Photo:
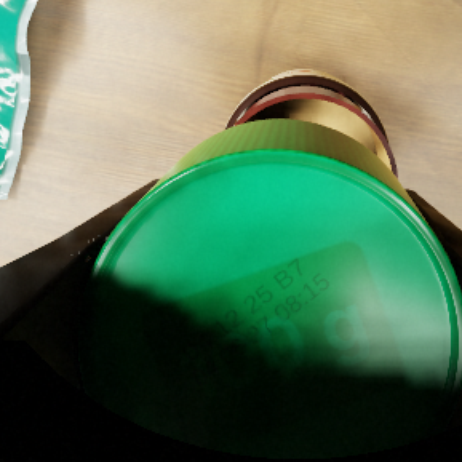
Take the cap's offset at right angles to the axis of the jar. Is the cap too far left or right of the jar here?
left
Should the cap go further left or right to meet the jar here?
right
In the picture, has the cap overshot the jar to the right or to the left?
It has overshot to the left.
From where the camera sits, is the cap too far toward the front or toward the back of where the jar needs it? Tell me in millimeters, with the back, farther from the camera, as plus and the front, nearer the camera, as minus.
+7.4 mm
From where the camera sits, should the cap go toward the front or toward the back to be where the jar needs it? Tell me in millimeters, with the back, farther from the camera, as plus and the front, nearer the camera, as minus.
-7.4 mm
